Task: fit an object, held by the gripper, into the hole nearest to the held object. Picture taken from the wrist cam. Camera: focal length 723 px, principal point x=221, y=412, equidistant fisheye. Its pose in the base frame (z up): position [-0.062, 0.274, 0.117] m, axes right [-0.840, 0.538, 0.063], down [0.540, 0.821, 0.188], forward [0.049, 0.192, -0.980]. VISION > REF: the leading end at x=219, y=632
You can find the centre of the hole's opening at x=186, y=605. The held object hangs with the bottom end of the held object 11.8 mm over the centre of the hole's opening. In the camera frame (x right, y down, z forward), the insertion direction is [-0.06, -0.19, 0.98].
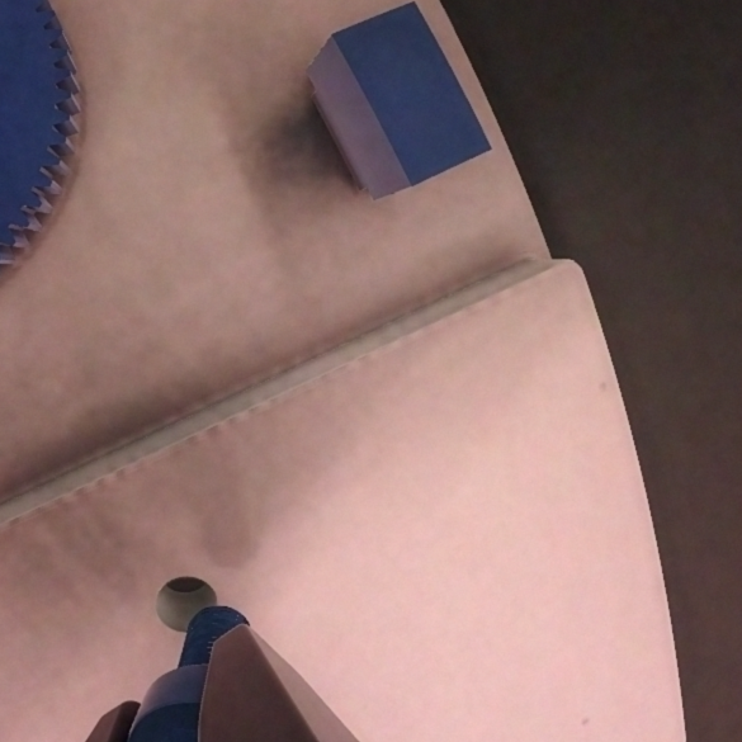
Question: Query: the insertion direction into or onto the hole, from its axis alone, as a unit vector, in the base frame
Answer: [0.00, 0.00, -1.00]
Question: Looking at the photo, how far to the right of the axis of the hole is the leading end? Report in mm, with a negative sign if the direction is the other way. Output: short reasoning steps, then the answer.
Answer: Leading end at x=219, y=632, hole at x=186, y=605
Gap along the axis ≈ 11.8 mm
Pushed straight in, it lands at x=214, y=594
Its miss has a component of 29.0 px right
Scale that way ≈ 6.86 px/mm
Offset = 29.0 / 6.86 = 4.2 mm
=> +4.2
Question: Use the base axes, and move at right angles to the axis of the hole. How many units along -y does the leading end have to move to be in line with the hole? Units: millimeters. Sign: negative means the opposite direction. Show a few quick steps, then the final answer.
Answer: Move right ≈ -4.2 mm, along [-0.87, 0.48, 0.00]
Move to the far side ≈ 1.4 mm, along [0.48, 0.87, 0.00]
y: -4.2 × 0.48 + 1.4 × 0.87 = -0.8 mm
=> +0.8
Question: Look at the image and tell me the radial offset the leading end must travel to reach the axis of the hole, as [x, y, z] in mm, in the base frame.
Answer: [4.4, -0.8, 0.0]
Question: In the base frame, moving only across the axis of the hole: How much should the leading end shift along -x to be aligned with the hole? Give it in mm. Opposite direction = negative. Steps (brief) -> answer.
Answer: Move right ≈ -4.2 mm, along [-0.87, 0.48, 0.00]
Move to the far side ≈ 1.4 mm, along [0.48, 0.87, 0.00]
x: -4.2 × -0.87 + 1.4 × 0.48 = 4.3 mm
=> -4.3
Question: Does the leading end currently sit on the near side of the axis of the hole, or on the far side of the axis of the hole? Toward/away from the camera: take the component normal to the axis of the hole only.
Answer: near side
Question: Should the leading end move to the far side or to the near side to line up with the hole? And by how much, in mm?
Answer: far side, 1.4 mm
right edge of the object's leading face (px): x=251, y=631
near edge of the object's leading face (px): x=217, y=603
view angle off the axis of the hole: 26°
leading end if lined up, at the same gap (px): x=188, y=644
